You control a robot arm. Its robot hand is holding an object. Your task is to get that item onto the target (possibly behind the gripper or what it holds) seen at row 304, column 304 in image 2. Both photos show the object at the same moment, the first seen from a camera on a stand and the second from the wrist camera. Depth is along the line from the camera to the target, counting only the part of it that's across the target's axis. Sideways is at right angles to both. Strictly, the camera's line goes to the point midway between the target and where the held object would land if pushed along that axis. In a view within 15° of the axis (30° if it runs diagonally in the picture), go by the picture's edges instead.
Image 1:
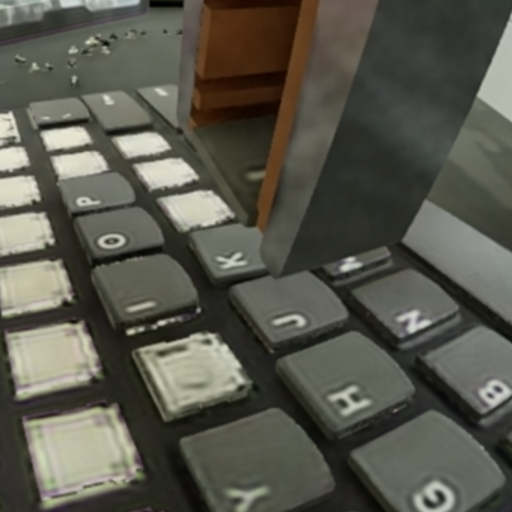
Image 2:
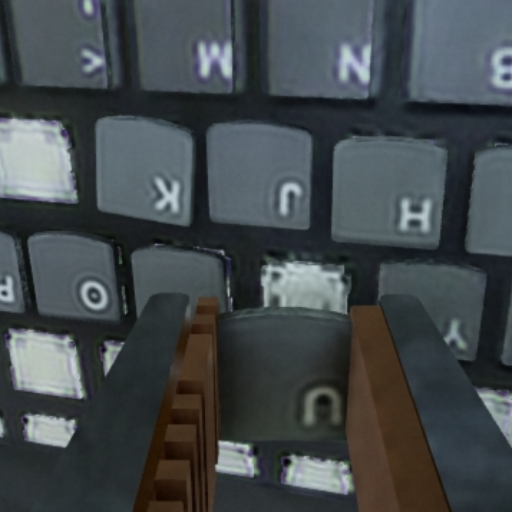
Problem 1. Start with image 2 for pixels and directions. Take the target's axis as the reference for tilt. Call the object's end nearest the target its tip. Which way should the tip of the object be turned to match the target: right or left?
Right

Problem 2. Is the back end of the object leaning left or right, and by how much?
Right, 14°

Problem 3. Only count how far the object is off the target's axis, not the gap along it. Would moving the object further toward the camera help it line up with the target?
No

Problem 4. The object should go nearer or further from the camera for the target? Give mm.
Further, 9 mm.

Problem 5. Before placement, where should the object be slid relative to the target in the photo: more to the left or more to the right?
It should be slid more to the left.

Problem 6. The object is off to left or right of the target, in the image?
Right

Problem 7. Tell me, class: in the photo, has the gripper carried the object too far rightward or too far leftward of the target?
It has carried it too far rightward.
